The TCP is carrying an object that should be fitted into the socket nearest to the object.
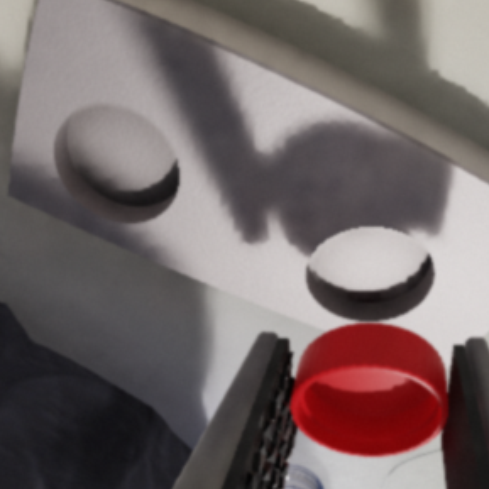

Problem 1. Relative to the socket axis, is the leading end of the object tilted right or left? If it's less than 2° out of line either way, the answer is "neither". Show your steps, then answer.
Leading end at [371, 372]
10 mm back along its center line: [369, 411]
If it were straight, that would be at [372, 413]
The difference has a component of 3.0 px left
At about 5.18 px/mm, that's 3.0 / 5.18 = 0.6 mm
Its rear end leans asin(0.6 / 10) = 3° that way, so its leading end points right
So: Right
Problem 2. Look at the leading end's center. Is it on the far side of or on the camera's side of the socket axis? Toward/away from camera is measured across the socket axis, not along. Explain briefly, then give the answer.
Leading end at [371, 372], socket at [370, 278]
Gap along the axis ≈ 26.4 mm
Pushed straight in, it lands at [370, 284]
Its miss has a component of 6.2 px away from the camera
Scale that way ≈ 3.01 px/mm
Offset = 6.2 / 3.01 = 2.1 mm
So: Far side
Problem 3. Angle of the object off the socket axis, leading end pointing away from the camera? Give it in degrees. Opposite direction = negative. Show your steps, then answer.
If it were straight, the object would be seen about 54° from end-on
It's seen about 49° from end-on
Its rear end leans 54 - 49 = 5° towards the camera, so its leading end points away from the camera
So: 5
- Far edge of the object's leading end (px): [371, 415]
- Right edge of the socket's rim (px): [434, 276]
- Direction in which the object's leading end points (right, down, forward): [0.13, -0.55, 0.83]
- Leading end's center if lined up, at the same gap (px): [371, 366]
